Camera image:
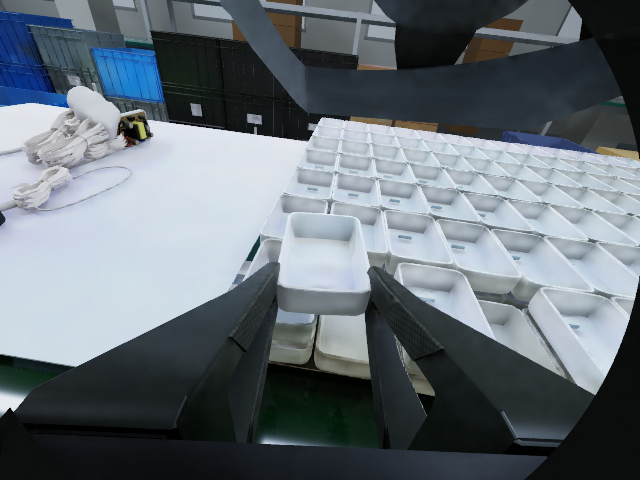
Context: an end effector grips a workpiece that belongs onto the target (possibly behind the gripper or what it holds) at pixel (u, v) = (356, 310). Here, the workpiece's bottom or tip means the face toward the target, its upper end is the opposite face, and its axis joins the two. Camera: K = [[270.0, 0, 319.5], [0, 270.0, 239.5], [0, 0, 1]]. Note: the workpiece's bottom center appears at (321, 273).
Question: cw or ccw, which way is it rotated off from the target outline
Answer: ccw
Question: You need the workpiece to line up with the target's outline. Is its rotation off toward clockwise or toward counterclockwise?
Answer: It's off toward counterclockwise.
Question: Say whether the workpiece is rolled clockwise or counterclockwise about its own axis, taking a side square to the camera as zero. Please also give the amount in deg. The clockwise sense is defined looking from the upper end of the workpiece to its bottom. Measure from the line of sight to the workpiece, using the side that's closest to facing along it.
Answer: 4° counterclockwise
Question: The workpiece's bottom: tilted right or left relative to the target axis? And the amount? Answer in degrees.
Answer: 1° right
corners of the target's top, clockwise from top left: (325, 268), (387, 278), (399, 369), (312, 355)
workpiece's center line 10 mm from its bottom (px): (323, 257)
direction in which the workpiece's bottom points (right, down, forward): [-0.08, 0.82, 0.57]
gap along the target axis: 22.5 mm
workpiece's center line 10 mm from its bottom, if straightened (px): (323, 257)
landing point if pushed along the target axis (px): (317, 303)
